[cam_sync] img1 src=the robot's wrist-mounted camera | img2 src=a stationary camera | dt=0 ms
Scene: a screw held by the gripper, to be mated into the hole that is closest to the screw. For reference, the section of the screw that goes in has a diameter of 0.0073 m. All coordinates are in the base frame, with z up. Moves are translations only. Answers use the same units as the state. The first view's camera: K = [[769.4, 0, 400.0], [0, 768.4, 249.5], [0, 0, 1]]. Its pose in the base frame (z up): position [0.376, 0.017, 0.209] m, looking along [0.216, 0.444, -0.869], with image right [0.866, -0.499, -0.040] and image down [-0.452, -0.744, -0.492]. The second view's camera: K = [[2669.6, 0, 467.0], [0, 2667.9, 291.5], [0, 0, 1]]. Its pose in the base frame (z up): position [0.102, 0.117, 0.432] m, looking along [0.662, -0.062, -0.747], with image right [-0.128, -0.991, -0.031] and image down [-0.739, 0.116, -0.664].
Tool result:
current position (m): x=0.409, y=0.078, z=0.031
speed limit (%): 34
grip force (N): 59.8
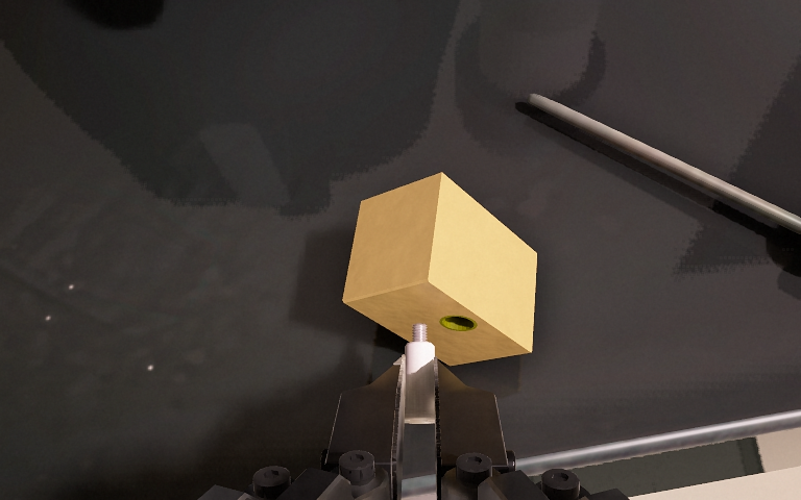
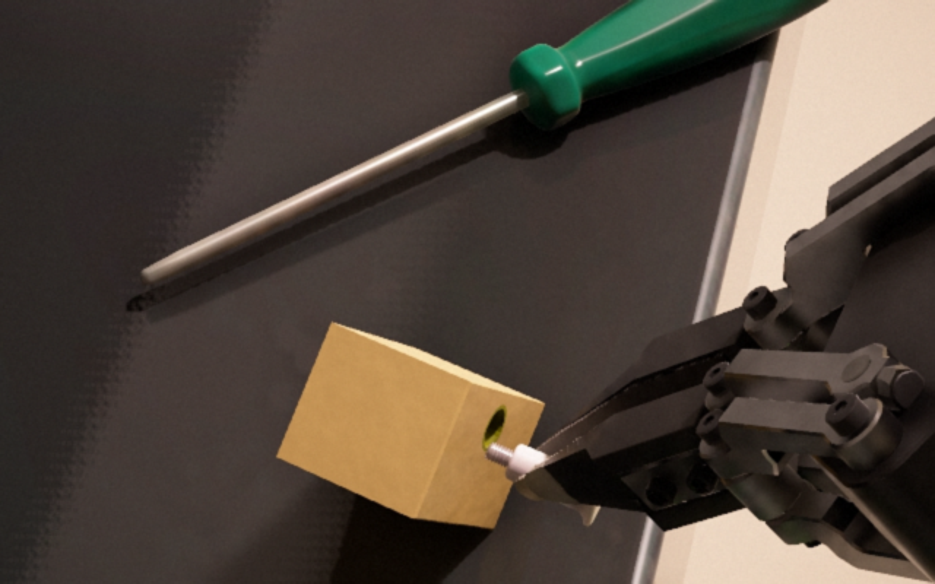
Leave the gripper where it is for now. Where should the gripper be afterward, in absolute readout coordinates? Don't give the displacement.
x=0.409, y=0.078, z=0.031
